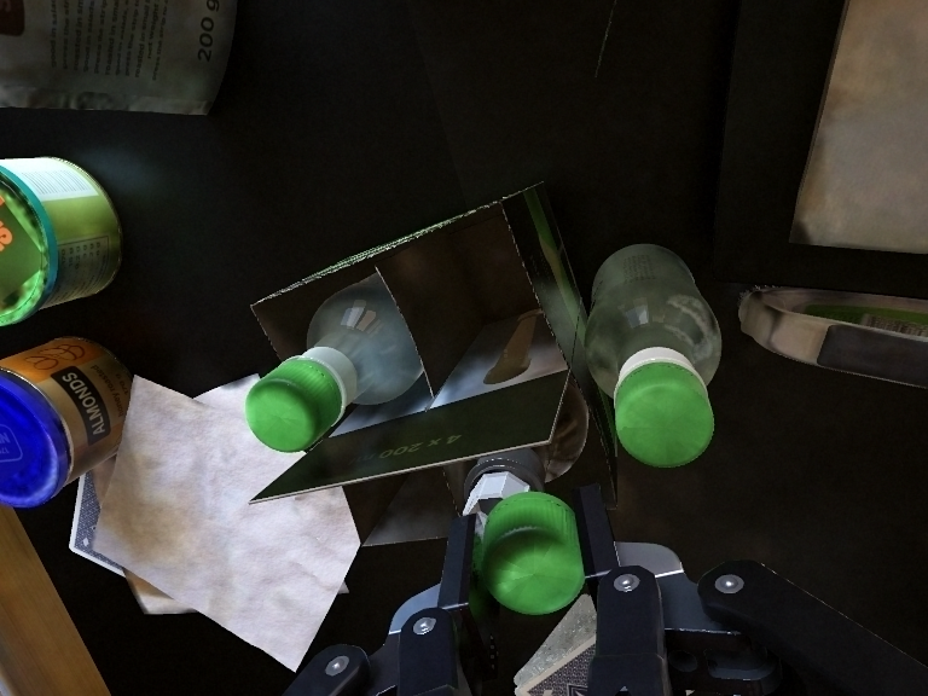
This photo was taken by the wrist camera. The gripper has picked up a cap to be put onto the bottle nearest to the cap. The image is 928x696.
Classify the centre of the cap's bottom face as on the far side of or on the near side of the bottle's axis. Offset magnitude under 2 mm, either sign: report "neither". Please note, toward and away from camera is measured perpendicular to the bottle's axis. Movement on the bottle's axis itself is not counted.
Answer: Near side
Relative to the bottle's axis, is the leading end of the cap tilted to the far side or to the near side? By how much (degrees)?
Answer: Far side, 3°
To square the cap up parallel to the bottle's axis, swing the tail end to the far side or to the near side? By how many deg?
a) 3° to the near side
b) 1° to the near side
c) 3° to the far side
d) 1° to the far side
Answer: c
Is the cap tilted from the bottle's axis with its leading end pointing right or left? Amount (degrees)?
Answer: Left, 8°
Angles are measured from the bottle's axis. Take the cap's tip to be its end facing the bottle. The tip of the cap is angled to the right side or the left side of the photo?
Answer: It is angled to the left side.
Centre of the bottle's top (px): (495, 522)
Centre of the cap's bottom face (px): (532, 534)
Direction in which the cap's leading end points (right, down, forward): [0.08, -0.29, 0.95]
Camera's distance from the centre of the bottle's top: 19.9 cm
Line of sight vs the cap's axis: 33°
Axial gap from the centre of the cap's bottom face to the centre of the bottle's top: 17.5 mm
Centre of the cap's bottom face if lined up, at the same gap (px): (484, 557)
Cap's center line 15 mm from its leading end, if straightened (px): (524, 569)
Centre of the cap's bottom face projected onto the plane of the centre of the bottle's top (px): (539, 499)
